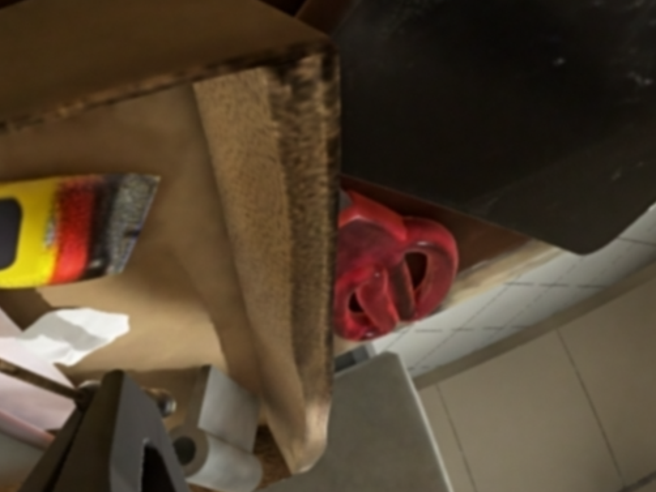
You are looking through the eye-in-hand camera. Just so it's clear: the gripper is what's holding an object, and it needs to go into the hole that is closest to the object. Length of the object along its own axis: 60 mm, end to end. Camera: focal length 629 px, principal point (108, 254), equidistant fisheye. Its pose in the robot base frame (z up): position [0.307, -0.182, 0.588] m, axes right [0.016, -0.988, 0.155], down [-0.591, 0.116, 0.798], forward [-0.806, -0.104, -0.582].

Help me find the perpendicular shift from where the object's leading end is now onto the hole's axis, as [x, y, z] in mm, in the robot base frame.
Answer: [-4.1, 6.2, 4.5]
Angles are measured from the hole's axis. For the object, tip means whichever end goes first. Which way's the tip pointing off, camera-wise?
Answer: Away from the camera.
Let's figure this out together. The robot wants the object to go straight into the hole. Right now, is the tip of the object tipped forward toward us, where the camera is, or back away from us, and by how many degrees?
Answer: Back away from us, 7 degrees.
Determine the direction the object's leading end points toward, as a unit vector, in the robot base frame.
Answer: [-0.82, -0.54, -0.19]
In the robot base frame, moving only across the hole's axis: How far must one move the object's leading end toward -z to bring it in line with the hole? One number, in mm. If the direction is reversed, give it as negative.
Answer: -4.5
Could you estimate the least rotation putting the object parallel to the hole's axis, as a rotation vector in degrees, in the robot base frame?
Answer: [-6, 9, 0]
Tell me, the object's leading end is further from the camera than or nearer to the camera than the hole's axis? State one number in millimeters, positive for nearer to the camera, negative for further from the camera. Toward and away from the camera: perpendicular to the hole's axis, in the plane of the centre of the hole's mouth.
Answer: 2.7
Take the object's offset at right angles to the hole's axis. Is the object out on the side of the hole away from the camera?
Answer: No
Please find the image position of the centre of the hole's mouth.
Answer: (183, 451)
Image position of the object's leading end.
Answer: (163, 404)
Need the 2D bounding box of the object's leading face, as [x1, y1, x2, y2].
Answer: [150, 390, 176, 418]
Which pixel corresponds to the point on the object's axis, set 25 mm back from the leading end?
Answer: (108, 395)
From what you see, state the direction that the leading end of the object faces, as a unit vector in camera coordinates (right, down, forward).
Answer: [0.49, 0.27, 0.83]
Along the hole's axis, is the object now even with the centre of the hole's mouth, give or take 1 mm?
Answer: No
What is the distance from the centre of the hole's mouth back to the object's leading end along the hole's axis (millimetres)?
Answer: 23.4 mm
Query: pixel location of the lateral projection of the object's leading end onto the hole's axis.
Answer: (138, 433)
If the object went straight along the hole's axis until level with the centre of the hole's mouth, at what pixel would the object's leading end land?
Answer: (205, 425)
